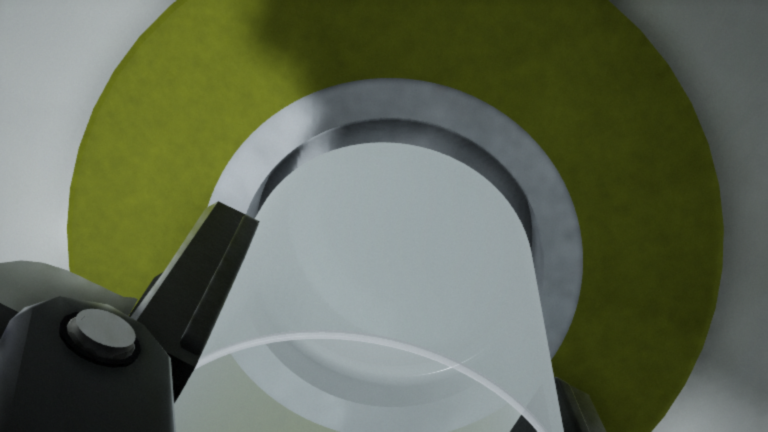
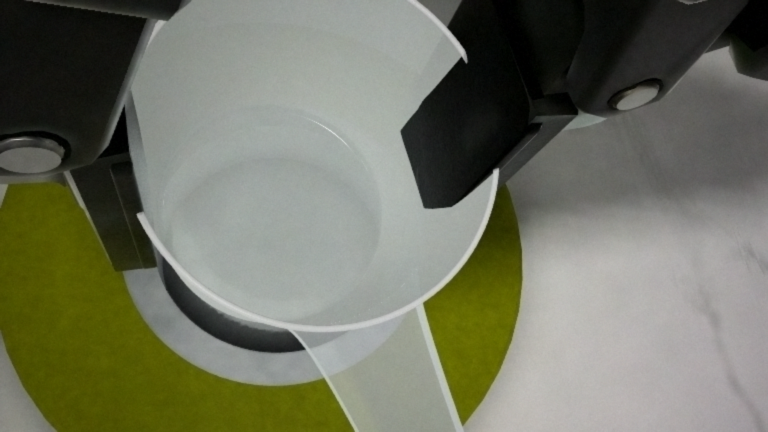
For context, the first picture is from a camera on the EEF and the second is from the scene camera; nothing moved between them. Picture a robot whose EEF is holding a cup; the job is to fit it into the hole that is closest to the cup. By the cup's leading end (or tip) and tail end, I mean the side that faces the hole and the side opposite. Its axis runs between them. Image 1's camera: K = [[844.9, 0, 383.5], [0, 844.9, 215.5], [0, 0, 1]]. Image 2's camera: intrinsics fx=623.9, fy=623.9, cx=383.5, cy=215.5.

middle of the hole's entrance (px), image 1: (389, 270)
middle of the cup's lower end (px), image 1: (389, 269)
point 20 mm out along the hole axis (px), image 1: (384, 320)
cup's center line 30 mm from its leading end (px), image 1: (366, 400)
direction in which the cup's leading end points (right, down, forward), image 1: [0.10, -0.47, 0.87]
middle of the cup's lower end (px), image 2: (274, 211)
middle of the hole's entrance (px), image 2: (280, 231)
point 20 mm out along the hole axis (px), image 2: (285, 190)
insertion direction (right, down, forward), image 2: [-0.20, 0.37, 0.91]
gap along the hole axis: 5.9 mm
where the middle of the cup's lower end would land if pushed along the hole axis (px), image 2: (273, 222)
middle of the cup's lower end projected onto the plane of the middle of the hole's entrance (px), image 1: (390, 256)
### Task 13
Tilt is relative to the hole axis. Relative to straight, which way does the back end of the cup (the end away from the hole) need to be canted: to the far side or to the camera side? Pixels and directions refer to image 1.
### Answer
Camera side
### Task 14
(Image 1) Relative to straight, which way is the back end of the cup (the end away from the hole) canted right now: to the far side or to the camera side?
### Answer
Far side
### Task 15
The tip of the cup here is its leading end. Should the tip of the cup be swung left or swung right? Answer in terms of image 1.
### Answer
It should be swung left.
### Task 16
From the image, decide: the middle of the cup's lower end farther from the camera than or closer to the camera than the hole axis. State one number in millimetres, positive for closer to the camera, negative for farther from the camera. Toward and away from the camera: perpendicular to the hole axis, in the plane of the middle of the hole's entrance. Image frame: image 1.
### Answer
2.3
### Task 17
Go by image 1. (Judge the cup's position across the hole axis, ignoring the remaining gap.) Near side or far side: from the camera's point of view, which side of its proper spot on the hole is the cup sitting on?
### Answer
Near side
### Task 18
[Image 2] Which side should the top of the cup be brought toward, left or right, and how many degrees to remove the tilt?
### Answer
Left, 6.3°
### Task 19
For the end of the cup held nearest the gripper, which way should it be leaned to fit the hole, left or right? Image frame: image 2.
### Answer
left
